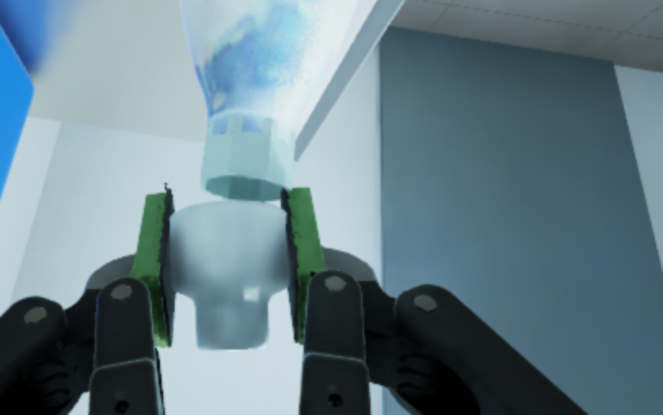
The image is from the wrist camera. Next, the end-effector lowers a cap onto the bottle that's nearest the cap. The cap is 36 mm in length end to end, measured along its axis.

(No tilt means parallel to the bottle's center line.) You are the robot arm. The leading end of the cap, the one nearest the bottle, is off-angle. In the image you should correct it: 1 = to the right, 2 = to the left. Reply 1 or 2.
1
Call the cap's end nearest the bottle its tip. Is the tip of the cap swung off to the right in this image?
No.
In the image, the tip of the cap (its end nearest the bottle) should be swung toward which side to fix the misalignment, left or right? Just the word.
right
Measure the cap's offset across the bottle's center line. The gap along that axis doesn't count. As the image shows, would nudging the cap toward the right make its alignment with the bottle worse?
No
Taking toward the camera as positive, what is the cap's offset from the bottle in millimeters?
3.2 mm
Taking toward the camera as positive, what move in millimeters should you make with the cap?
-3.2 mm
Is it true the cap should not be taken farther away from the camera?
No
